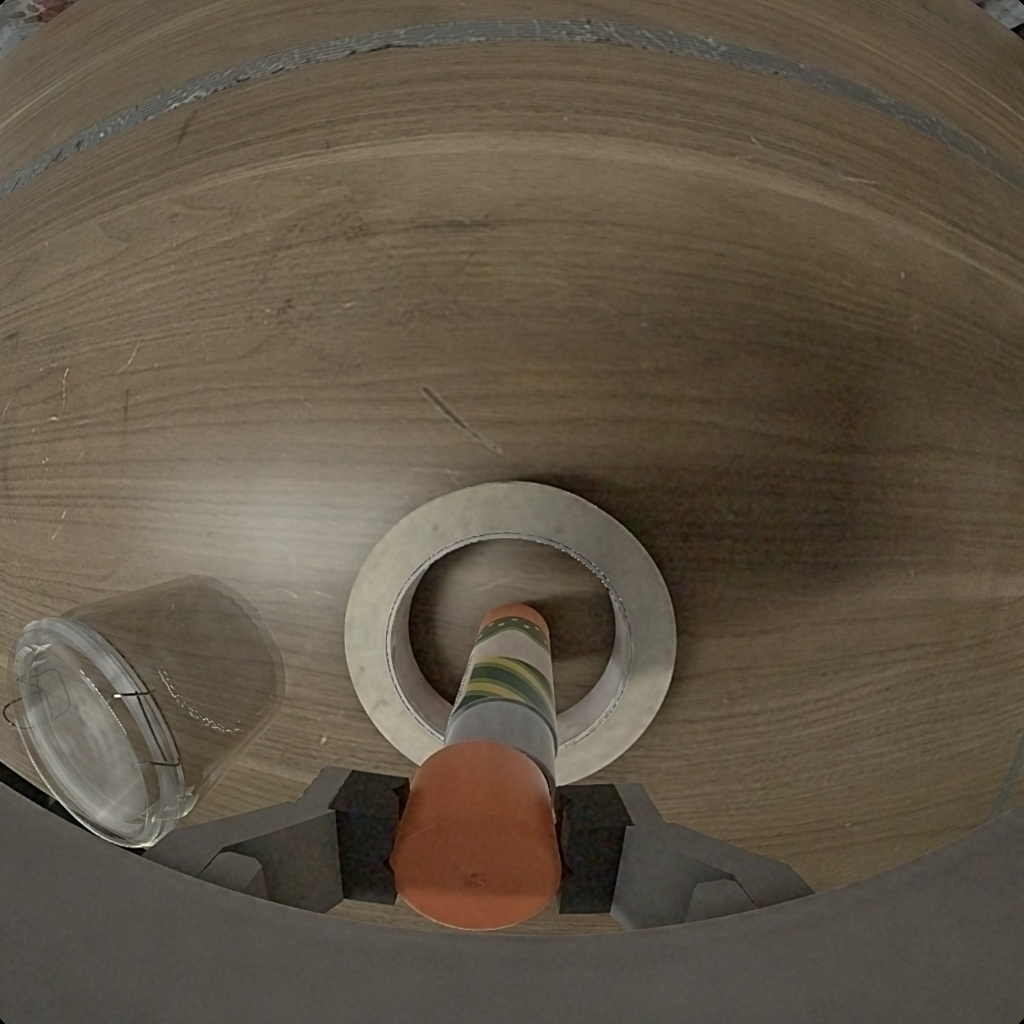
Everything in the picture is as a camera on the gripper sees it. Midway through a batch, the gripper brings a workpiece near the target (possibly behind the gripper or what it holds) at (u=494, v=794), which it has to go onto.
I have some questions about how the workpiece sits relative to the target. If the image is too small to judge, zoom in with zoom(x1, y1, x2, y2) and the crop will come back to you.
zoom(330, 670, 640, 980)
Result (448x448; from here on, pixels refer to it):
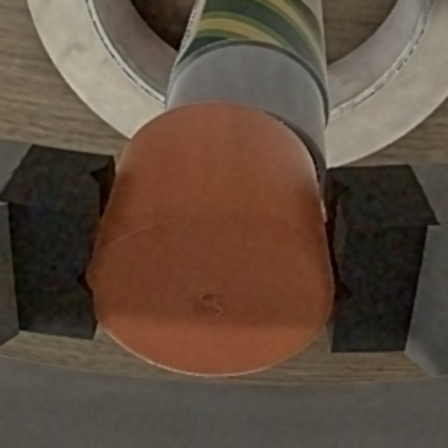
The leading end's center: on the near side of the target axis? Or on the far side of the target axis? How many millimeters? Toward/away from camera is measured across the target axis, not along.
0.4 mm to the near side
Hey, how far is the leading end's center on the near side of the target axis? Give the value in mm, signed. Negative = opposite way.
0.4
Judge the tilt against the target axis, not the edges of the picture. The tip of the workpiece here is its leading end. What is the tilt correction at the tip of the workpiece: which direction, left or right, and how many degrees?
Right, 3.1°
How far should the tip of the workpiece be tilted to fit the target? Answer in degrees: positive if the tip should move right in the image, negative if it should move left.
+3.1°
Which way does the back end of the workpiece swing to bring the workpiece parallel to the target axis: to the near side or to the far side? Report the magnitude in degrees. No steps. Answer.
5.6 degrees to the far side
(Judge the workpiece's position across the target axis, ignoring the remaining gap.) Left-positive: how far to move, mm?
-2.7 mm
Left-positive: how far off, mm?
2.7 mm
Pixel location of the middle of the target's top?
(237, 180)
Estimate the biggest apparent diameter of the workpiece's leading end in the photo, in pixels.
199
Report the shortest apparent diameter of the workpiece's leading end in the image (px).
157
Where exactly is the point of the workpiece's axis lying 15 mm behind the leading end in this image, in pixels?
(212, 252)
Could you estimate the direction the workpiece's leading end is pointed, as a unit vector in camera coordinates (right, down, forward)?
[-0.02, 0.00, 1.00]
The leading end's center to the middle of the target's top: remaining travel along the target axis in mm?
2.5 mm
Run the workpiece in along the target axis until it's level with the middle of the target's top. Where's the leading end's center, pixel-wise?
(218, 175)
